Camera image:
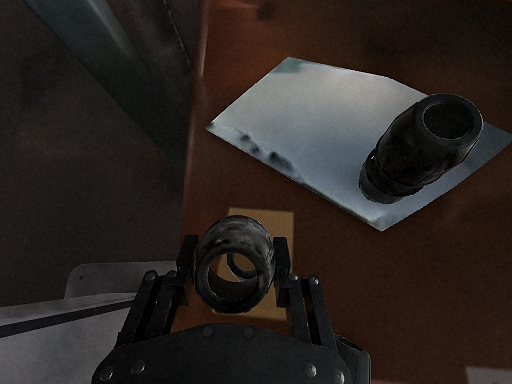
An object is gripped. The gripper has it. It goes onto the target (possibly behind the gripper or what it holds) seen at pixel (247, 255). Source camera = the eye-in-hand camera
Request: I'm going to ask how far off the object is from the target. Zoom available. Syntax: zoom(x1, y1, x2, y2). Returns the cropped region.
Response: zoom(190, 160, 320, 290)
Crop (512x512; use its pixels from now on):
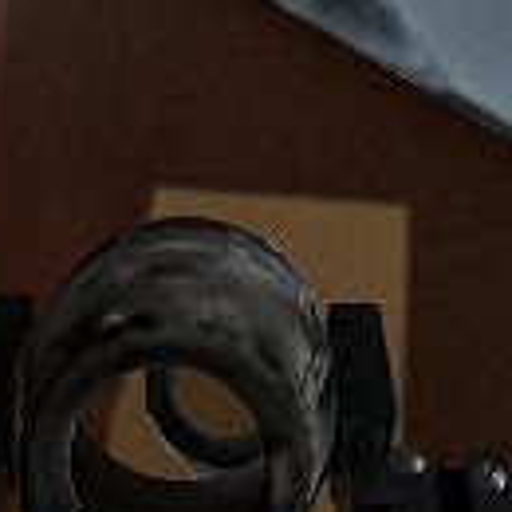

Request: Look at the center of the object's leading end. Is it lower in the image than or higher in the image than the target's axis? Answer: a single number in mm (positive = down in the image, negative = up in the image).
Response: -0.8

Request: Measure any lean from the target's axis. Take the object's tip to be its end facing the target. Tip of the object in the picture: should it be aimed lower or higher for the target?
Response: lower

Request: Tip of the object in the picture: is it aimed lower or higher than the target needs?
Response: higher

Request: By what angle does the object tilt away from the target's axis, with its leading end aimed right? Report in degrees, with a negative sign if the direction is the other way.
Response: -9

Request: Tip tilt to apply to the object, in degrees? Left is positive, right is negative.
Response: -9°
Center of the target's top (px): (227, 376)
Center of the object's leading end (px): (185, 359)
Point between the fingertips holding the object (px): (182, 358)
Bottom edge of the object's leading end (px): (185, 501)
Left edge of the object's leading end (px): (41, 366)
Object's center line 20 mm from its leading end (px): (178, 397)
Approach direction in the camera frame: [0.13, 0.29, 0.95]
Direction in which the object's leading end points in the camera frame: [-0.02, -0.04, 1.00]

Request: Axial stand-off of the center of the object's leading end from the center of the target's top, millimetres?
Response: Can't tell exactly from nearly end-on: about 22 to 44 mm. A look from the side would settle it.
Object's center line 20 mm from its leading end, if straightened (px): (157, 349)
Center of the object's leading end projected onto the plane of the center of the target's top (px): (227, 373)
